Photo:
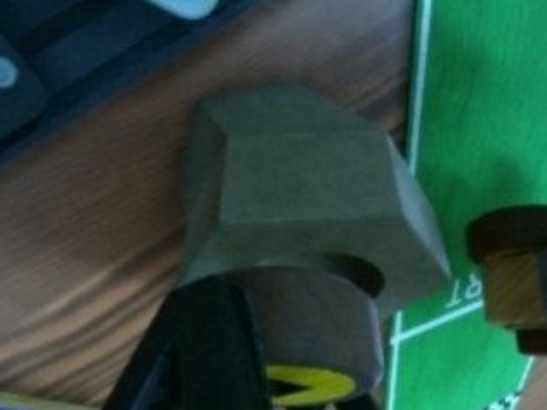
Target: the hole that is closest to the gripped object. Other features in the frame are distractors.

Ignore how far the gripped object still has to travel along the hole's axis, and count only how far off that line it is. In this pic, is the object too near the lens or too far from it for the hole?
Too near

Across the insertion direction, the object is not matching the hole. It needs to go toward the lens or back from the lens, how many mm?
Back from the lens, 33.9 mm.

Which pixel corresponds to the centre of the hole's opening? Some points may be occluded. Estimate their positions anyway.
(311,288)

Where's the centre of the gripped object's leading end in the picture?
(274,308)

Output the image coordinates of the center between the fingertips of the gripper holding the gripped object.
(270,322)

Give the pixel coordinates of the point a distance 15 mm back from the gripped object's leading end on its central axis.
(274,366)

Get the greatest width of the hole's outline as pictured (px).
145

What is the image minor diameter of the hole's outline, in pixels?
64

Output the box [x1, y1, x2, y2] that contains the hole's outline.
[239, 251, 385, 315]

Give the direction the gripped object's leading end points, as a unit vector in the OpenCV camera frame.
[-0.01, -0.82, 0.58]

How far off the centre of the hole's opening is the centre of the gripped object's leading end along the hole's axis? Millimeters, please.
21.8 mm

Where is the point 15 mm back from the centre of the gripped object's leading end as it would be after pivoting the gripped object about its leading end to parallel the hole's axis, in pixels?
(274,366)

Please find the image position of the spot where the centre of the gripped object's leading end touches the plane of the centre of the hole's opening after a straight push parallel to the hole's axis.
(275,238)
